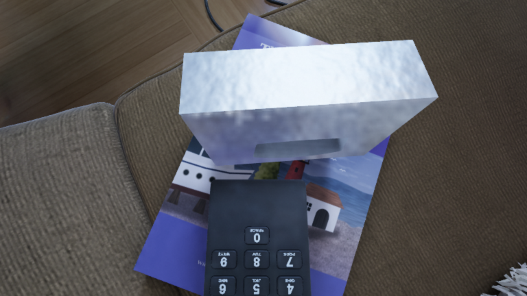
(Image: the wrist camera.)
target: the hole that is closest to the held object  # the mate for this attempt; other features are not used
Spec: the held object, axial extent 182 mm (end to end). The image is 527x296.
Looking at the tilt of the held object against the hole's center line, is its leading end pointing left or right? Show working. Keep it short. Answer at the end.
Leading end at [258, 180]
30 mm back along its center line: [258, 245]
If it were straight, that would be at [263, 245]
The difference has a component of 5.5 px left
At about 2.17 px/mm, that's 5.5 / 2.17 = 2.5 mm
Its back end leans asin(2.5 / 30) = 5° that way, so its leading end points right
Final answer: right
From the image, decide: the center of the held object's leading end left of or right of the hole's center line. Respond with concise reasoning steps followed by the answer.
Leading end at [258, 180], hole at [299, 149]
Gap along the axis ≈ 14.6 mm
Pushed straight in, it lands at [256, 153]
Its miss has a component of 42.5 px left
Scale that way ≈ 1.9 px/mm
Offset = 42.5 / 1.9 = 22.4 mm
Final answer: left
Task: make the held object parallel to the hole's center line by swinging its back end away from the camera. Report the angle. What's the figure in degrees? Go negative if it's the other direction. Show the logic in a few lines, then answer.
If it were straight, the held object would be seen about 77° from end-on
It's seen about 83° from end-on
Its back end leans 83 - 77 = 6° away from the camera, so its leading end points towards the camera
Final answer: -6
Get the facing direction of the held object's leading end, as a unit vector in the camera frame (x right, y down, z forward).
[0.00, -0.96, 0.27]
